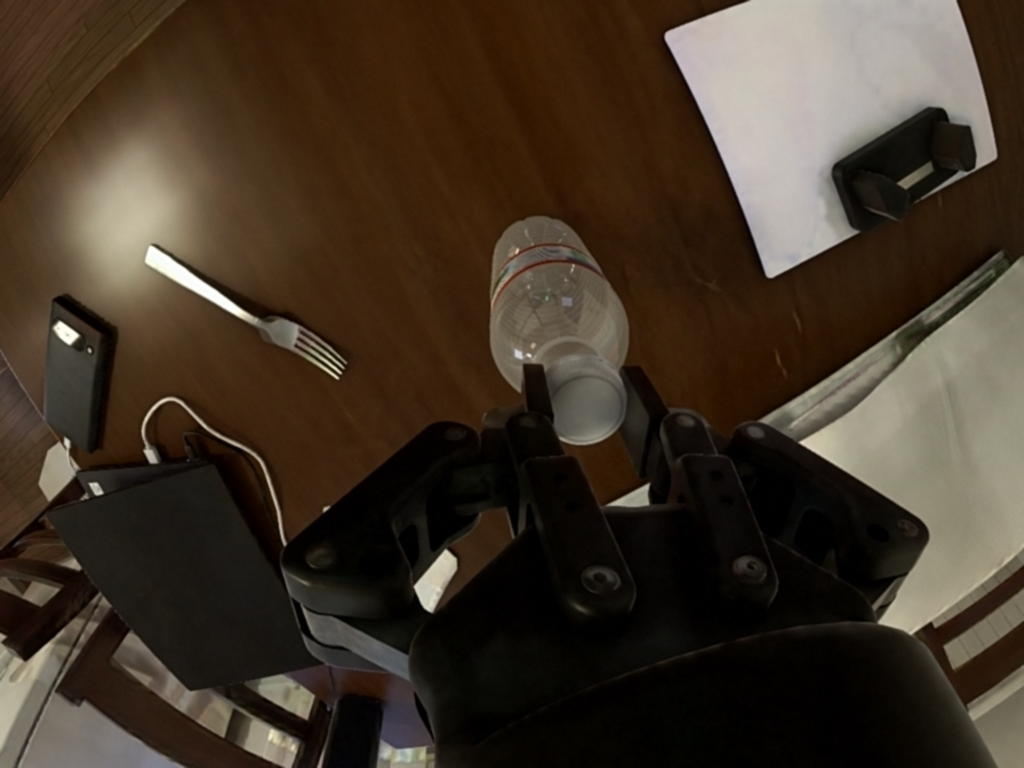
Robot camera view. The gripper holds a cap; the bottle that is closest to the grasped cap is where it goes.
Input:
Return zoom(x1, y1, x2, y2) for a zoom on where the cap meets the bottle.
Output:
zoom(500, 300, 670, 470)
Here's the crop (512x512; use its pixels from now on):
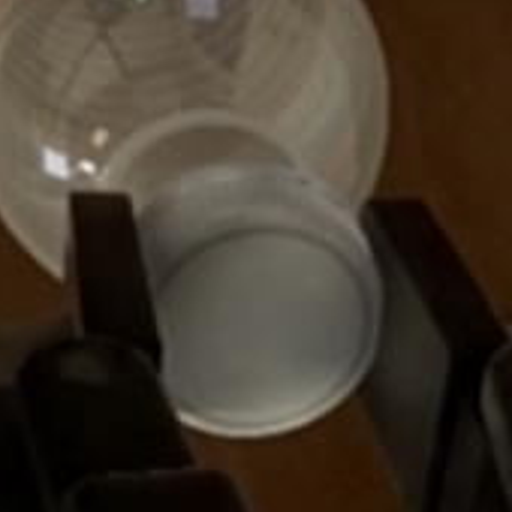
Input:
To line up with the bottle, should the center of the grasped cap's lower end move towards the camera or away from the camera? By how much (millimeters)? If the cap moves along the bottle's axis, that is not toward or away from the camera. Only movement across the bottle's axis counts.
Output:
away, 5.5 mm
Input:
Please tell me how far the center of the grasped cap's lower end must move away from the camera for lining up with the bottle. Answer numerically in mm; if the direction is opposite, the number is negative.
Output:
5.5
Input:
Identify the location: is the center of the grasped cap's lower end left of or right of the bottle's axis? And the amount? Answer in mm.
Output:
right, 2.0 mm
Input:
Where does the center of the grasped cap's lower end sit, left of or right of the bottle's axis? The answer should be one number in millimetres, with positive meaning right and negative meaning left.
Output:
2.0
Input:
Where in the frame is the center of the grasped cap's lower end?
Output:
(242, 279)
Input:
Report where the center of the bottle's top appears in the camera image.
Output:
(218, 255)
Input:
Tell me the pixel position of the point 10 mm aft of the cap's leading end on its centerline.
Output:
(255, 322)
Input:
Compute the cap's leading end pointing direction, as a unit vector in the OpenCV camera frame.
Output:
[-0.03, -0.45, 0.89]
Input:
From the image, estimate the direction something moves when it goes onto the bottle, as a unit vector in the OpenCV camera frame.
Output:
[-0.02, -0.47, 0.88]
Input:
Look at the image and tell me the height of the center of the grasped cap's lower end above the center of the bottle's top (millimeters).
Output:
16.6 mm
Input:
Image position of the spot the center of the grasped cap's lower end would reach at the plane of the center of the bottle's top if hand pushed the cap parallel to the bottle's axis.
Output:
(223, 212)
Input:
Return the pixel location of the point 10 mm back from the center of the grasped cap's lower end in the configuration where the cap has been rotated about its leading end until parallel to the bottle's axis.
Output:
(255, 324)
